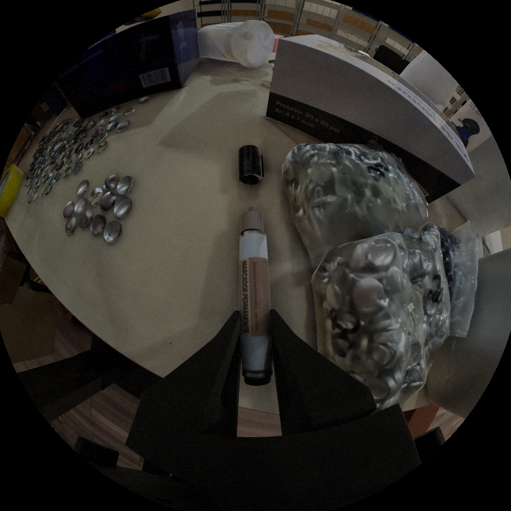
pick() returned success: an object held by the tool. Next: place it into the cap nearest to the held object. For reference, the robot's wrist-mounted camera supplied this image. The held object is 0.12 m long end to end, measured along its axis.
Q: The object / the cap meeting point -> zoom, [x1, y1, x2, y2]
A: [210, 150, 330, 270]
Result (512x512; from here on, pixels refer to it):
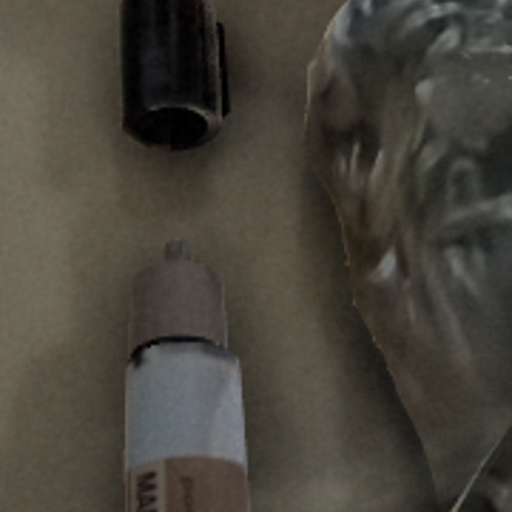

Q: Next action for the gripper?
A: Swing the object's rear end 10° away from the camera, pivoting on its leading end. Move the object 2.7 mm away from the camera. Then slide it straight in.
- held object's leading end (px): [176, 241]
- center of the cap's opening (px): [171, 126]
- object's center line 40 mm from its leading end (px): [182, 455]
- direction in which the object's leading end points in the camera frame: [-0.03, -0.94, 0.35]
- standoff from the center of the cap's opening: 26.2 mm
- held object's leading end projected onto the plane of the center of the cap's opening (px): [172, 119]
